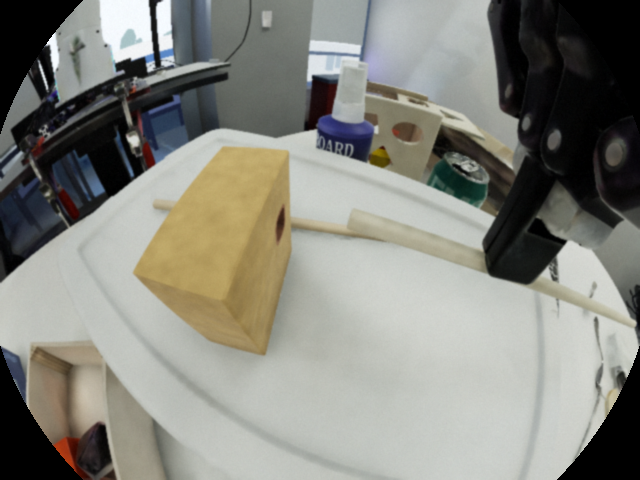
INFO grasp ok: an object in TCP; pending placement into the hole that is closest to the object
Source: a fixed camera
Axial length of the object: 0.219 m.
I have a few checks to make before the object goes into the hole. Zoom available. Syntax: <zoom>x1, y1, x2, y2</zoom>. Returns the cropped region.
<zoom>240, 110, 450, 320</zoom>
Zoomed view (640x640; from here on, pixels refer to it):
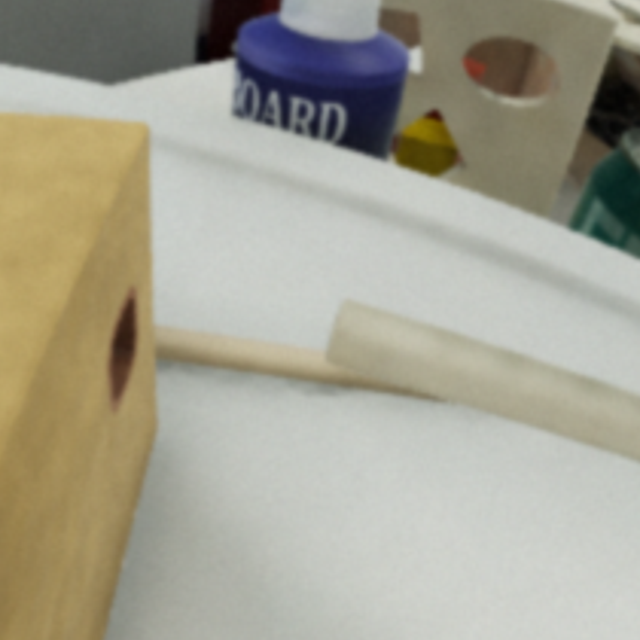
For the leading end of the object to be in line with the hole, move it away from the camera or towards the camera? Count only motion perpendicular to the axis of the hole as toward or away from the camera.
Away
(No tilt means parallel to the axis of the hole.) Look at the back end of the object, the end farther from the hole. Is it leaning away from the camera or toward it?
Toward it
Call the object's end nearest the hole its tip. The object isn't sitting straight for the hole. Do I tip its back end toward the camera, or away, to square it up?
Away
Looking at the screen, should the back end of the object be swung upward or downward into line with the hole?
upward
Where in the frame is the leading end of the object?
(333, 329)
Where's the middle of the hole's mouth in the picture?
(124, 349)
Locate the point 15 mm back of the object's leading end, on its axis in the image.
(472, 373)
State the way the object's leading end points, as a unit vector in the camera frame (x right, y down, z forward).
[-0.94, -0.30, 0.16]
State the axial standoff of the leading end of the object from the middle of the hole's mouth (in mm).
22.3
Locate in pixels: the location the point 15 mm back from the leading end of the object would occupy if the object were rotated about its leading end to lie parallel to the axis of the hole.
(473, 353)
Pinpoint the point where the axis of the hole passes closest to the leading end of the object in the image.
(321, 379)
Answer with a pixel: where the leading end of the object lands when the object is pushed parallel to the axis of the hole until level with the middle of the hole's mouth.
(120, 297)
